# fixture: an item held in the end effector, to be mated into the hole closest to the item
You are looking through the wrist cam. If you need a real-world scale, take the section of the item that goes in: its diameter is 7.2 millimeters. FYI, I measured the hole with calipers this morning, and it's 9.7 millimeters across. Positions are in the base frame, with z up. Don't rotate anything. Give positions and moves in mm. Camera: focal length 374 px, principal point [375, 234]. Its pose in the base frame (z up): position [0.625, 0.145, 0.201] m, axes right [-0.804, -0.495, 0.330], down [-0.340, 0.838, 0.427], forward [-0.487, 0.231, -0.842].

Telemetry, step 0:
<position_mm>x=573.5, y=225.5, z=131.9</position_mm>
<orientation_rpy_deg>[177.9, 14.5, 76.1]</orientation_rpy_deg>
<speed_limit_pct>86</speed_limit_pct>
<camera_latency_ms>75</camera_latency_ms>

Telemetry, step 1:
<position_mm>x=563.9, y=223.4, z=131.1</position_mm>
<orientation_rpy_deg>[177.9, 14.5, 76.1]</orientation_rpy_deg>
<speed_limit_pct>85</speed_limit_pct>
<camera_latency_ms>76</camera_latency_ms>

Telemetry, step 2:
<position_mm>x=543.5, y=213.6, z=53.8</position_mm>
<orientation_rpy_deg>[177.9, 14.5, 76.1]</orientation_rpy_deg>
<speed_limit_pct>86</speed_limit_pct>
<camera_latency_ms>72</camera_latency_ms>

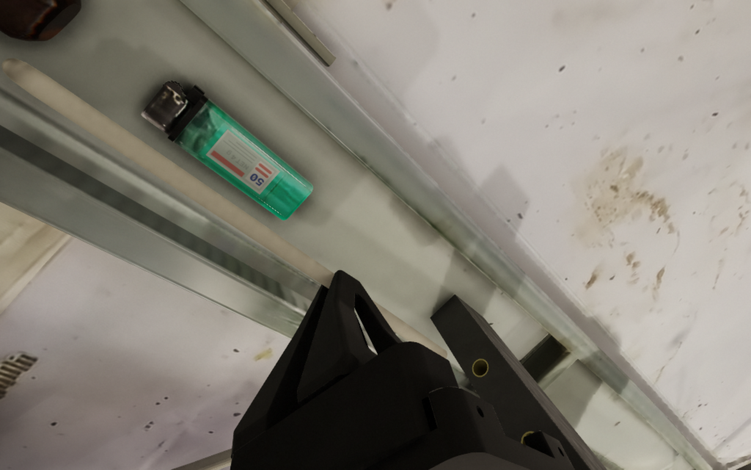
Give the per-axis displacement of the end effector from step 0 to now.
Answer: x=-30.0, y=-11.9, z=-78.1
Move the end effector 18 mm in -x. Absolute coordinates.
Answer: x=525.5, y=213.6, z=53.8
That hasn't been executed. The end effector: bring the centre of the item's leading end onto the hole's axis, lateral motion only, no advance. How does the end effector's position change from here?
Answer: x=-1.6, y=-6.7, z=1.2
